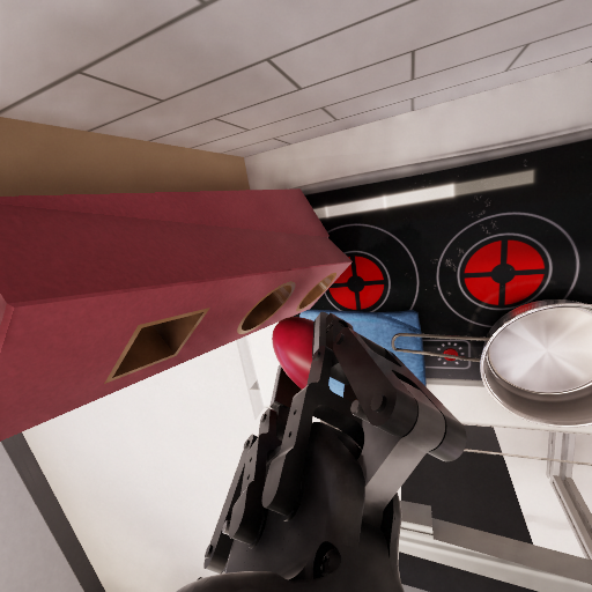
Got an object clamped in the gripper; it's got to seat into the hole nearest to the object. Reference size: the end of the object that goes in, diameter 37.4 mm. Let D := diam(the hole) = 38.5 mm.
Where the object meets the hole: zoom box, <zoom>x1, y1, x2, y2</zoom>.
<zoom>200, 250, 340, 390</zoom>
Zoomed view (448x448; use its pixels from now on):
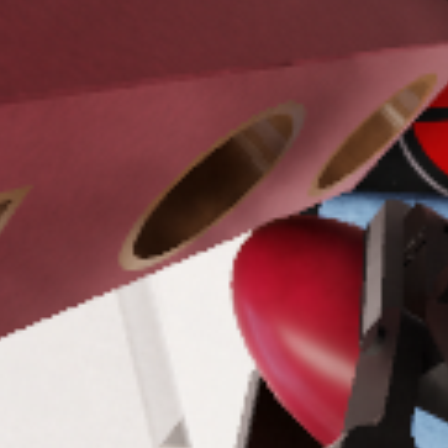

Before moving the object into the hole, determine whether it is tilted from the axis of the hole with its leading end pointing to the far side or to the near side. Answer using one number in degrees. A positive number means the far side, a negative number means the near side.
-8

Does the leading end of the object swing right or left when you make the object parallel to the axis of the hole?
right
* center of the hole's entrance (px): (216, 187)
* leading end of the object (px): (246, 237)
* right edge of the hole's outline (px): (293, 119)
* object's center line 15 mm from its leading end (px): (303, 288)
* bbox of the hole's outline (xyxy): [133, 113, 293, 258]
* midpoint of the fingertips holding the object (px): (359, 326)
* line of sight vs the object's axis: 86 degrees

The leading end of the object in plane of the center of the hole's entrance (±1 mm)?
no
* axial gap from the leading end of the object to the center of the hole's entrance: 8.2 mm
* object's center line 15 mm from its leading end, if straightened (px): (297, 294)
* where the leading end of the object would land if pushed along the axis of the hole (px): (219, 206)
